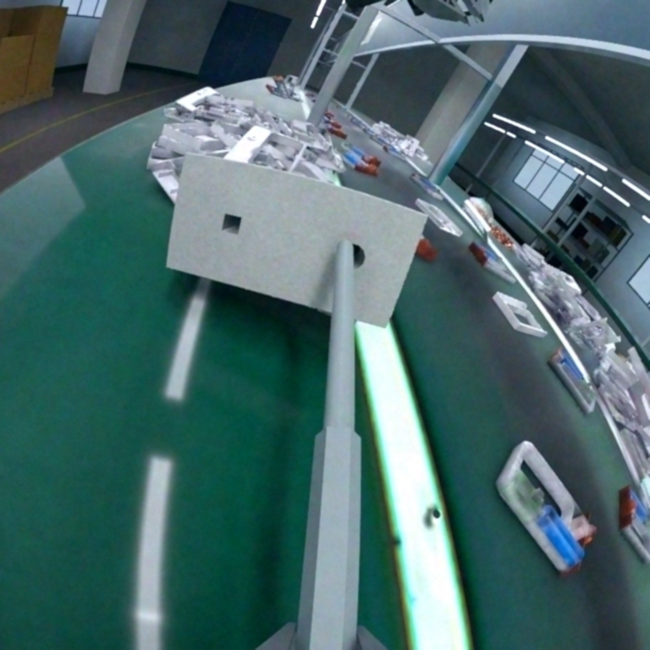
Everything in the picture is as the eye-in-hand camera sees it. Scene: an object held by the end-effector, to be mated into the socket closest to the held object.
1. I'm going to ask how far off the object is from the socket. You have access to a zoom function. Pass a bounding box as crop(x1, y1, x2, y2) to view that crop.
crop(290, 180, 400, 290)
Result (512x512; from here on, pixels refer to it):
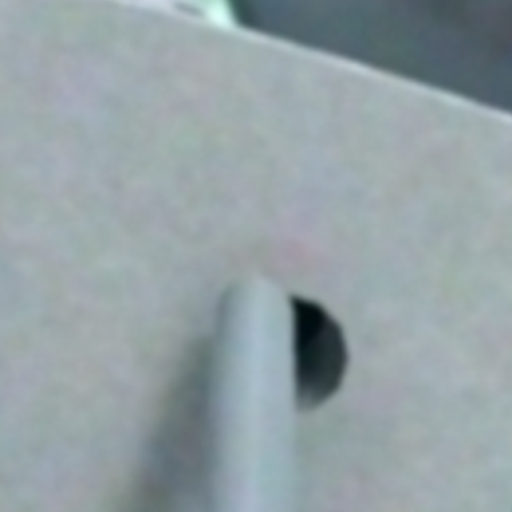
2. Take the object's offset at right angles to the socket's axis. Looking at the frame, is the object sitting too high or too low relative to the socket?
Too high
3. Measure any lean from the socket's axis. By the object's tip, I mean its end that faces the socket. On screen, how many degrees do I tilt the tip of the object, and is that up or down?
17.1°, down
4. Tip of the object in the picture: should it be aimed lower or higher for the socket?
lower
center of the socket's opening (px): [285, 355]
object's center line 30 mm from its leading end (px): [249, 491]
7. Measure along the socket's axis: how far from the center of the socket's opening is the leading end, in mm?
Unclear when looking along the axis: about 0 to 14 mm. A look from the side would help.
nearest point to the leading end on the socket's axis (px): [288, 370]
